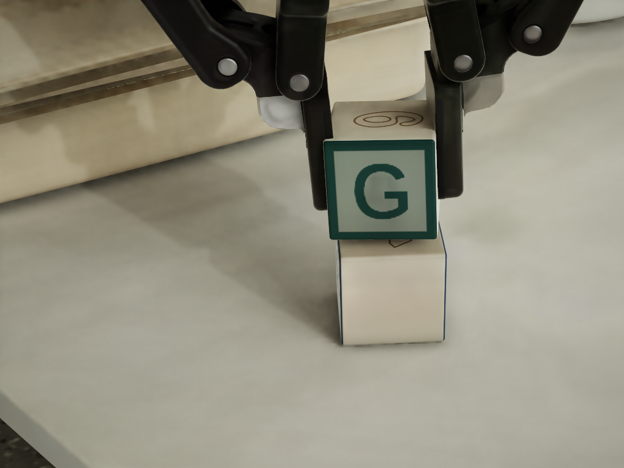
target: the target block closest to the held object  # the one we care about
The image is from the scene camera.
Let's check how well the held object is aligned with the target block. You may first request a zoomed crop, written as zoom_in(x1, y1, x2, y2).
zoom_in(300, 80, 510, 290)
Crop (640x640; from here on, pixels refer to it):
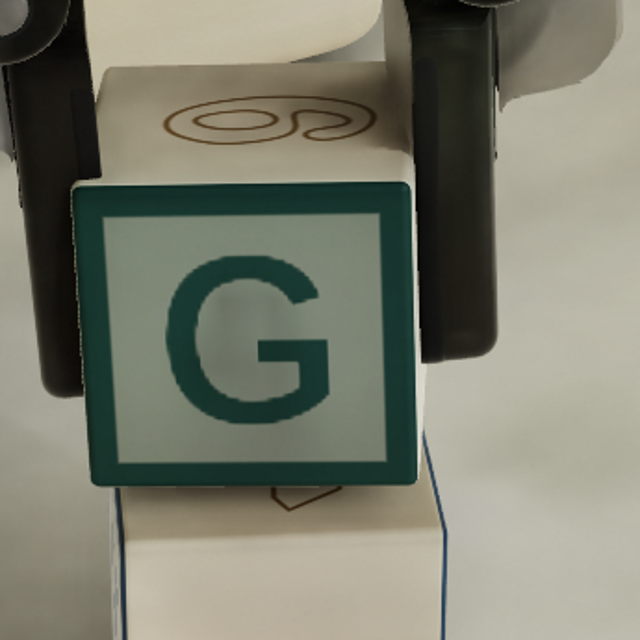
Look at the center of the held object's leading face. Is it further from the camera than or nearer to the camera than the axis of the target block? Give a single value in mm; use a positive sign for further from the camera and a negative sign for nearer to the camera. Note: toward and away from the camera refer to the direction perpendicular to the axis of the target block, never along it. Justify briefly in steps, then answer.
Lower end at [263, 417], target block at [271, 453]
Gap along the axis ≈ 2.9 mm
Pushed straight on, it lands at [263, 443]
Its miss has a component of 10.2 px further from the camera
Scale that way ≈ 5.42 px/mm
Offset = 10.2 / 5.42 = 1.9 mm
Answer: 1.9
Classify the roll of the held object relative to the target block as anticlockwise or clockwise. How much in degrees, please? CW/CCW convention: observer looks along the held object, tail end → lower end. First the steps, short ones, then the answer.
Across its lower end, its midline runs from [105, 418] to [423, 415]
Matched to the target block, that would run from [104, 428] to [422, 405]
So it's rolled about 8° clockwise
Answer: Clockwise, 8°
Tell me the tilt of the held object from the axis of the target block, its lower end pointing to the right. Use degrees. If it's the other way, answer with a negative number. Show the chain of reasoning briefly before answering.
Lower end at [263, 417]
20 mm back along its center line: [255, 221]
If it were straight, that would be at [263, 227]
The difference has a component of 7.9 px to the left
At about 10.96 px/mm, that's 7.9 / 10.96 = 0.7 mm
Its tail end leans asin(0.7 / 20) = 2° that way, so its lower end points to the right
Answer: 2
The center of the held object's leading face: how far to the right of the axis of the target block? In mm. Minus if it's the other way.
-0.7
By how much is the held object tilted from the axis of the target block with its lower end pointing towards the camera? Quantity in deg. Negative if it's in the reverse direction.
4
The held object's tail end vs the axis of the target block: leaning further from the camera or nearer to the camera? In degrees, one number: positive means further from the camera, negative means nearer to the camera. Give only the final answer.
4
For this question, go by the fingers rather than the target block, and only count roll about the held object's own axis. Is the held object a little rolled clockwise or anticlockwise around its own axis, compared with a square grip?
Clockwise
